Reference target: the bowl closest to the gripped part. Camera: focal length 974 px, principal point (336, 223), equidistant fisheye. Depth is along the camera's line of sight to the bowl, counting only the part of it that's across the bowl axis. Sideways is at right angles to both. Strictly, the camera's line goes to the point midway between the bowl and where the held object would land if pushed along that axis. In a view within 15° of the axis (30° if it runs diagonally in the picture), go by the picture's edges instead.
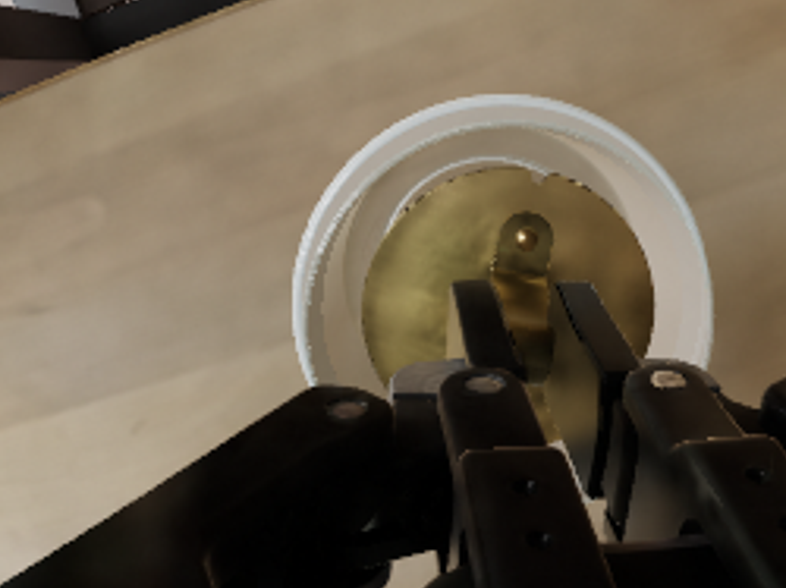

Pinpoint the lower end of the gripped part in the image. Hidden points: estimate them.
(509, 312)

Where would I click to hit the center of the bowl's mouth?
(511, 332)

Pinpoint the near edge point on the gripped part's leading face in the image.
(461, 174)

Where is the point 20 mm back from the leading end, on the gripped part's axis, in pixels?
(515, 341)

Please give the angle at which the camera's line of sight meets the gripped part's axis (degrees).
16 degrees

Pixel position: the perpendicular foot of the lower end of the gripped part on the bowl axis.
(512, 333)

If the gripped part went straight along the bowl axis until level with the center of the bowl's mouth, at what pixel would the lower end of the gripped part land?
(508, 311)

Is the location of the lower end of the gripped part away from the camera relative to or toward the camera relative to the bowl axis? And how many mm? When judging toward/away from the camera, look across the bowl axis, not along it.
Toward, 4.3 mm
